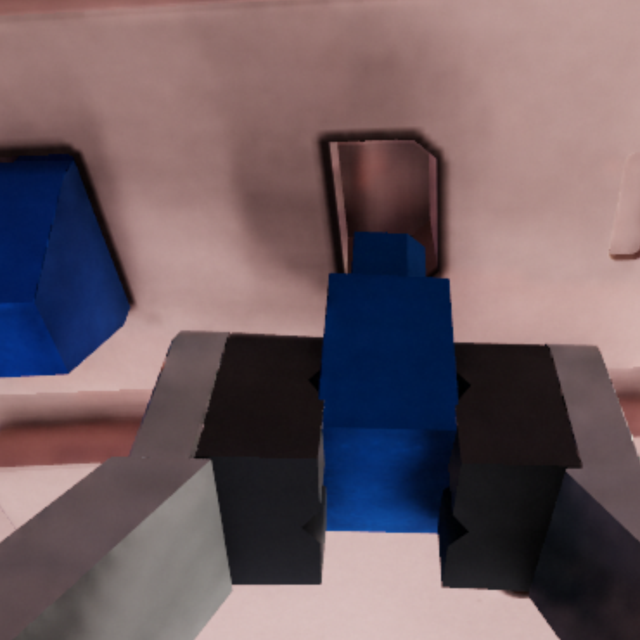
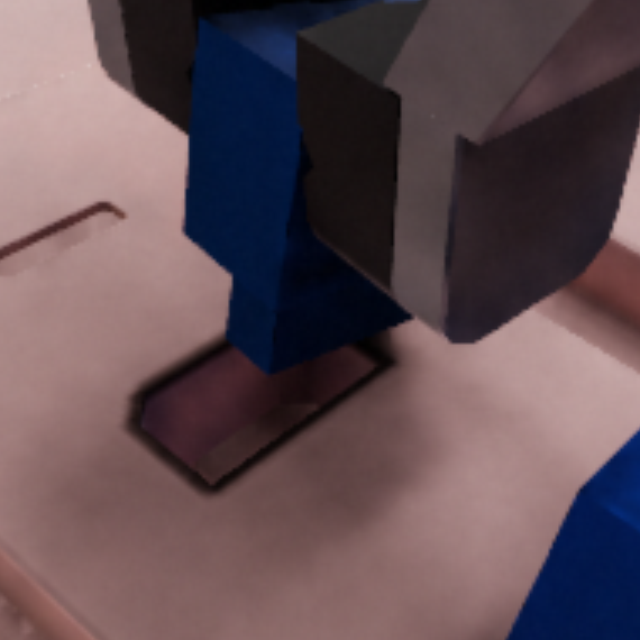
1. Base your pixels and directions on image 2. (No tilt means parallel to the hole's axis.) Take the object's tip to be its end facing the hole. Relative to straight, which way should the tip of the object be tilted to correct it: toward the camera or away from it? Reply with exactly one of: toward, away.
away

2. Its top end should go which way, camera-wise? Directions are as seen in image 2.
Toward the camera.

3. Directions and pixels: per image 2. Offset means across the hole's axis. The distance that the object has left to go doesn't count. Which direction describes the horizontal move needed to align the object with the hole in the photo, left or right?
Left

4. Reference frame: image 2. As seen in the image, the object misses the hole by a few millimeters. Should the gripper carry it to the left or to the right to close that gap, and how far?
To the left, 5.1 mm

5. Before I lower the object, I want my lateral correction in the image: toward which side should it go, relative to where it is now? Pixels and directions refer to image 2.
The left.

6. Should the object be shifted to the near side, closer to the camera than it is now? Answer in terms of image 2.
Yes

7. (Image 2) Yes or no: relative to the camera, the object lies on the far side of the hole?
Yes

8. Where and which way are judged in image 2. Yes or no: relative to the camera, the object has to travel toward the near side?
Yes

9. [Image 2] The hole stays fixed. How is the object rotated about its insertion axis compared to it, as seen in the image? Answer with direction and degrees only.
clockwise 5.0 degrees

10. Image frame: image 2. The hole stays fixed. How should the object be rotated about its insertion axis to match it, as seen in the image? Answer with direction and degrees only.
counterclockwise 5.0 degrees

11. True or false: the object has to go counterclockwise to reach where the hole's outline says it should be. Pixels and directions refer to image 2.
True.

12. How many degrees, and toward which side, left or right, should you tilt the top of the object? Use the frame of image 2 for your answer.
9.0 degrees, left

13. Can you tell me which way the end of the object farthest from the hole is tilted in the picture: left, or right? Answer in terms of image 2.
Right

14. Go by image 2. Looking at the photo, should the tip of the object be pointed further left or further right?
It should be pointed further right.
